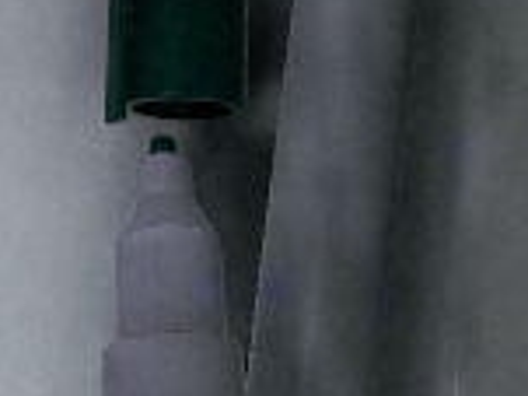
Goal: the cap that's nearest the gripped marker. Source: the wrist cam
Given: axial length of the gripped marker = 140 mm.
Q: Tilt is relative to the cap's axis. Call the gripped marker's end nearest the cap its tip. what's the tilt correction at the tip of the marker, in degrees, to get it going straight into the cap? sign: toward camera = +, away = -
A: +19°
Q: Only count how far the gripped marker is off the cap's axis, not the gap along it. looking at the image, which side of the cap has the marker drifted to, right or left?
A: left
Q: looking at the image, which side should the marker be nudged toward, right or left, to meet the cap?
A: right
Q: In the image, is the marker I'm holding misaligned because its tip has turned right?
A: No
